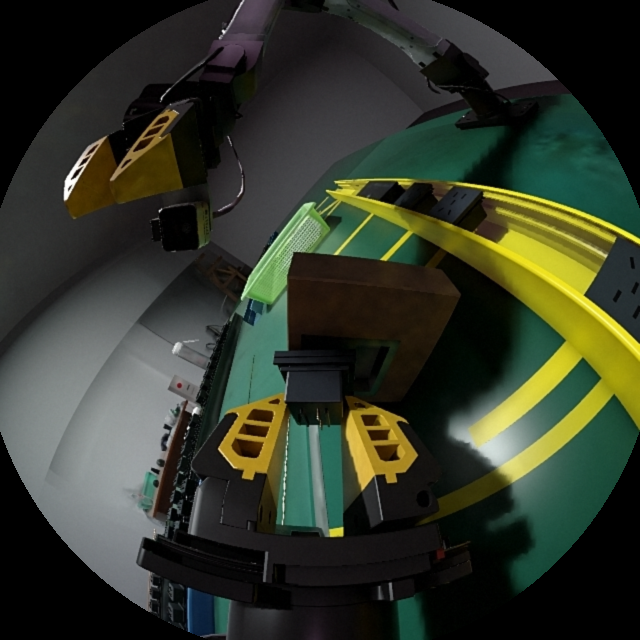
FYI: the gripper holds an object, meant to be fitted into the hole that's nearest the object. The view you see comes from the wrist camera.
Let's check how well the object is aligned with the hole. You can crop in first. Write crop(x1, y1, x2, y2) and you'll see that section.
crop(210, 230, 470, 490)
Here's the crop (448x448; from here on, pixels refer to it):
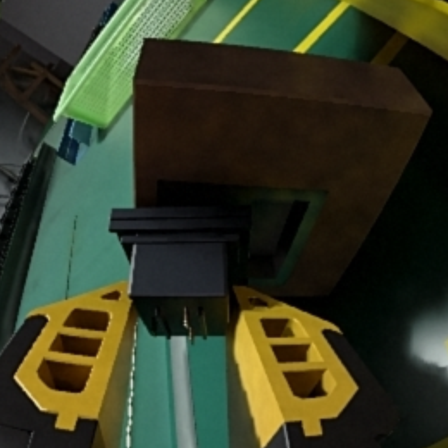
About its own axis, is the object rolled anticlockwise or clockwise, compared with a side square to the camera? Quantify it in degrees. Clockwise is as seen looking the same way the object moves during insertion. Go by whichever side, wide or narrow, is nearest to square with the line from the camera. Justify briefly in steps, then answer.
Across its leading end, its midline runs from [126, 244] to [248, 242]
Square to the camera, that would run from [125, 240] to [248, 245]
So it's rolled about 7° anticlockwise
So: Anticlockwise, 7°
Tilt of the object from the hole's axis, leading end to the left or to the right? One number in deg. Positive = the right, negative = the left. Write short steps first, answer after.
Leading end at [186, 243]
30 mm back along its center line: [183, 325]
If it were straight, that would be at [184, 321]
The difference has a component of 2.3 px to the left
At about 3.28 px/mm, that's 2.3 / 3.28 = 0.7 mm
Its rear end leans asin(0.7 / 30) = 1° that way, so its leading end points to the right
So: 1
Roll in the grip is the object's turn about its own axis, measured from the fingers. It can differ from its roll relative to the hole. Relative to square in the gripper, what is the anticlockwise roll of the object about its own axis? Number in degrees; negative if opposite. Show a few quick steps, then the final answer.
Across its leading end, its midline runs from [126, 244] to [248, 242]
Square in the fingers, that would run from [124, 238] to [247, 247]
So it's rolled about 10° anticlockwise
So: 10
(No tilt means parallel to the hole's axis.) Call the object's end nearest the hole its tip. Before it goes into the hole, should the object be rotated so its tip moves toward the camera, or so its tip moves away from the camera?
It should be rotated so its tip moves away from the camera.
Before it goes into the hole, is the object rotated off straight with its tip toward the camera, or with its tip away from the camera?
It's rotated with its tip toward the camera.
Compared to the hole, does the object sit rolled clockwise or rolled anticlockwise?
Anticlockwise
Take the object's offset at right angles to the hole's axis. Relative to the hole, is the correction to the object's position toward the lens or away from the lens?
Away from the lens
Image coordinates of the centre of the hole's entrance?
[231, 242]
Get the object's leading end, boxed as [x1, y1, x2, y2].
[110, 203, 251, 272]
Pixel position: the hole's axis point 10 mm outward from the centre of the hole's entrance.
[233, 265]
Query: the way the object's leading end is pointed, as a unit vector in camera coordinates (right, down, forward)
[0.03, -0.73, 0.68]
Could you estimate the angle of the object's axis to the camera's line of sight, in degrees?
60°
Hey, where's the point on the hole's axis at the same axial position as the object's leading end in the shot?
[232, 251]
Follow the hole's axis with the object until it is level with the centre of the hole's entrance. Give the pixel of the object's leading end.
[186, 234]
